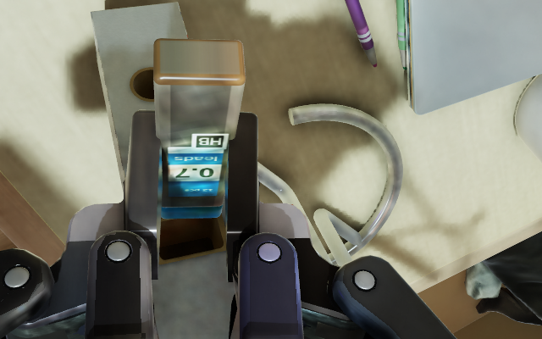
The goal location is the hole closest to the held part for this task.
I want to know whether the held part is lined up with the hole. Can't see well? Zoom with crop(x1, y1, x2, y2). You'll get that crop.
crop(30, 39, 330, 339)
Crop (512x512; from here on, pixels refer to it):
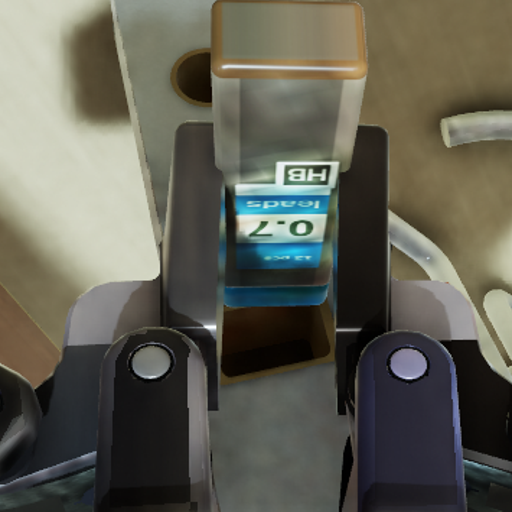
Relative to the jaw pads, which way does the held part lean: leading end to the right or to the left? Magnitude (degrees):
left, 1°
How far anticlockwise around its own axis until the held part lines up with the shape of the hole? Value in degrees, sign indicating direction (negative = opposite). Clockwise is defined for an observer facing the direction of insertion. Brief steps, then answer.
Across its leading end, its midline runs from (221, 282) to (324, 280)
Matched to the hole, that would run from (222, 291) to (323, 271)
So it's rolled about 11° clockwise
Final answer: 11
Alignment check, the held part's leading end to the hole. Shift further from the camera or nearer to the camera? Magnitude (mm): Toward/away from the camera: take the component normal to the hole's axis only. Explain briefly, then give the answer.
Leading end at (273, 281), hole at (270, 334)
Gap along the axis ≈ 20.8 mm
Pushed straight in, it lands at (269, 327)
Its miss has a component of 7.3 px further from the camera
Scale that way ≈ 4.69 px/mm
Offset = 7.3 / 4.69 = 1.6 mm
Final answer: nearer, 1.6 mm
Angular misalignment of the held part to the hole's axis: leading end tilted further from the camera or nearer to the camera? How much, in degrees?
further, 2°
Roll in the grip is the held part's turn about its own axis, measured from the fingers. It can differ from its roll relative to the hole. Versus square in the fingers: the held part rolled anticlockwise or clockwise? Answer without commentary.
anticlockwise
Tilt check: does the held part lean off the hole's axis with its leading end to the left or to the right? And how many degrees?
0°
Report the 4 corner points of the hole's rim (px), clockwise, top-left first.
(209, 314), (315, 293), (332, 355), (223, 378)
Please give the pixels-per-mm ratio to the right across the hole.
5.1
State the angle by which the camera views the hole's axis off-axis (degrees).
23°
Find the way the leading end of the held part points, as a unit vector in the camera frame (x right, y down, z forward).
[-0.14, 0.46, 0.88]
